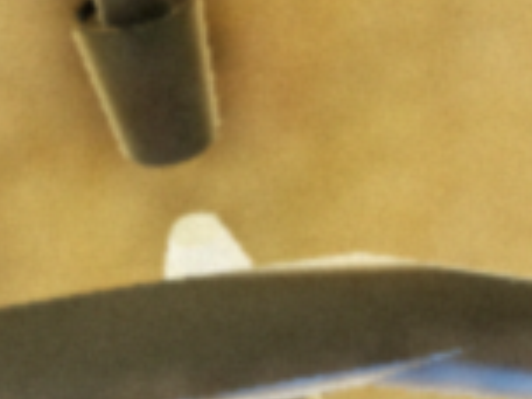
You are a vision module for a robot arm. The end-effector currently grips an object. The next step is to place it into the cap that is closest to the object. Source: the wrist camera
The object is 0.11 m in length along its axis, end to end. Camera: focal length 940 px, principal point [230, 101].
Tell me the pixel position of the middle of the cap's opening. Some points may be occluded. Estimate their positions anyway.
[170, 138]

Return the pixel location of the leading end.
[195, 230]

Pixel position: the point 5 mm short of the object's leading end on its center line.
[201, 254]

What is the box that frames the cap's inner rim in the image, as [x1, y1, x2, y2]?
[124, 113, 216, 165]

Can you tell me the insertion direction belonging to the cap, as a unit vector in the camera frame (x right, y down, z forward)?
[-0.20, -0.85, -0.48]

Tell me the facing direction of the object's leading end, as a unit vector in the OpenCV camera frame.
[-0.17, -0.82, -0.55]

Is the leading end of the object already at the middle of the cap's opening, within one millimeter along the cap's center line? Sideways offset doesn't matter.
No

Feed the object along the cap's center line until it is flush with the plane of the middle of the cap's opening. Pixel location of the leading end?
[178, 166]

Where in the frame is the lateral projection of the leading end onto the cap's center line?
[187, 200]

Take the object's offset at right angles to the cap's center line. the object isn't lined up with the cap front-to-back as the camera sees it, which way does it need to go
back, away from the camera

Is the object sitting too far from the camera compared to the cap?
No

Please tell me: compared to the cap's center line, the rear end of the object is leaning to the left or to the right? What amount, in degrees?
0 deg

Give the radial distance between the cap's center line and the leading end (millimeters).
8.6 mm
